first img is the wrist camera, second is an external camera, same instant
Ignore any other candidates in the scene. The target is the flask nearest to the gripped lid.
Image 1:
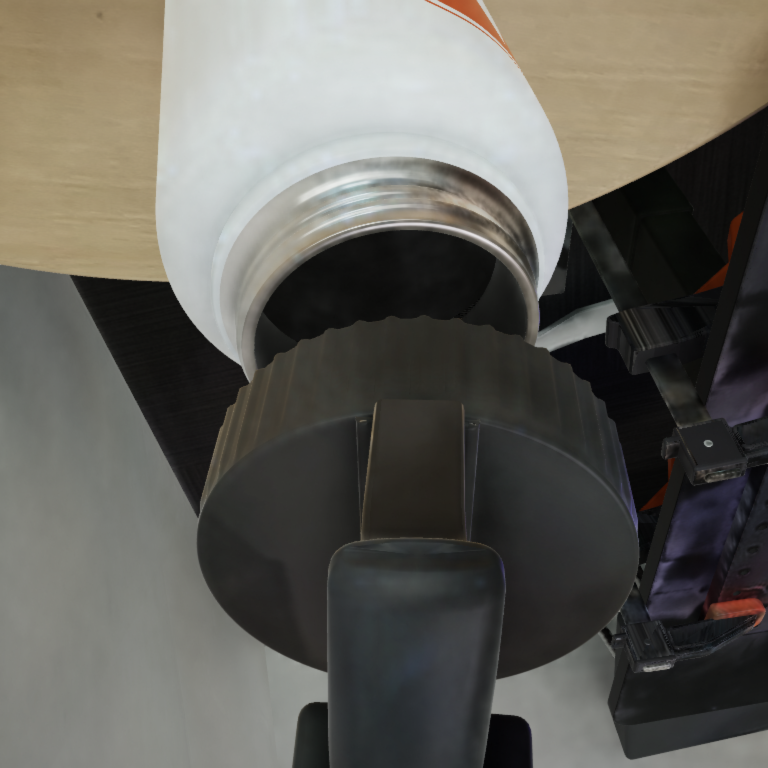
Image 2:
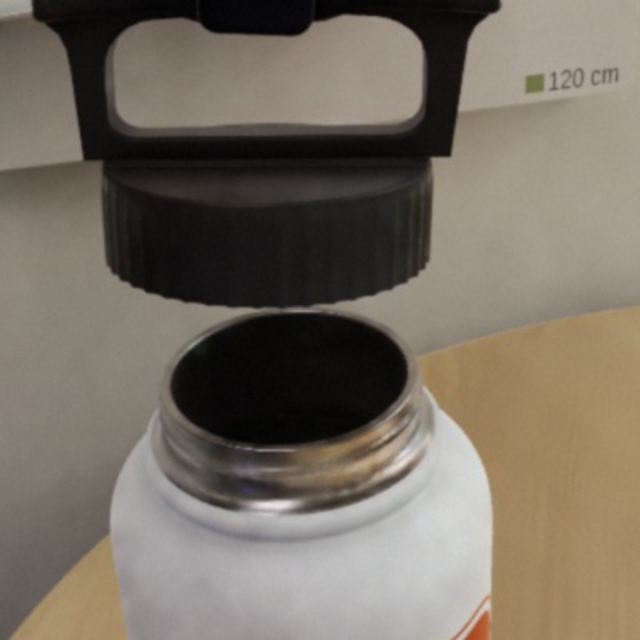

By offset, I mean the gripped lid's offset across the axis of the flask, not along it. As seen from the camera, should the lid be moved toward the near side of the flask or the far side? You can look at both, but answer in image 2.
near
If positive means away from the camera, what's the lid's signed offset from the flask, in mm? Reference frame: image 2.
+1 mm
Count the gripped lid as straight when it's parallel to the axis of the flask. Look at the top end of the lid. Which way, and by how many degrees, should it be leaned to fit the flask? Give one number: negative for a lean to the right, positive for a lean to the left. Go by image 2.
+4°
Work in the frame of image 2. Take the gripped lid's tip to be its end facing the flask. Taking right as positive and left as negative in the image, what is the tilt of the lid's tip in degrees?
-4°
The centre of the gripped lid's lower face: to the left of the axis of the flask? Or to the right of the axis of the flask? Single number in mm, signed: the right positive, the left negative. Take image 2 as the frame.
-2
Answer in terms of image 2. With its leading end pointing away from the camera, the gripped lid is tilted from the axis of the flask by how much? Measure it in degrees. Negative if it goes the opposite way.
-11
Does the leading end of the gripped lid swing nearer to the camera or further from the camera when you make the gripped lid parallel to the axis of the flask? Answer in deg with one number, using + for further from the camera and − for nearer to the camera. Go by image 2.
+11
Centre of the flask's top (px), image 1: [393, 346]
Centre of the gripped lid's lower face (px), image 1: [417, 473]
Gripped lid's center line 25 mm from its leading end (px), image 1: [414, 595]
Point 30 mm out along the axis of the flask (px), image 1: [421, 465]
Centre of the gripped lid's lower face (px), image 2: [267, 254]
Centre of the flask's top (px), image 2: [287, 372]
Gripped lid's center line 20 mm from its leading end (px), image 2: [266, 161]
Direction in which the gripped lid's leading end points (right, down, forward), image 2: [0.02, 0.92, 0.39]
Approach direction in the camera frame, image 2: [0.09, 0.82, 0.56]
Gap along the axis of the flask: 30 mm
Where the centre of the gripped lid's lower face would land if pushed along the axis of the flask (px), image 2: [277, 371]
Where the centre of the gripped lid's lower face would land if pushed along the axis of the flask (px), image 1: [390, 355]
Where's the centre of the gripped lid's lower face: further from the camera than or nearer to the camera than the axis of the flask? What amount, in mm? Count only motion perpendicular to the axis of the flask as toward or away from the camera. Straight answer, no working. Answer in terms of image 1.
2 mm further
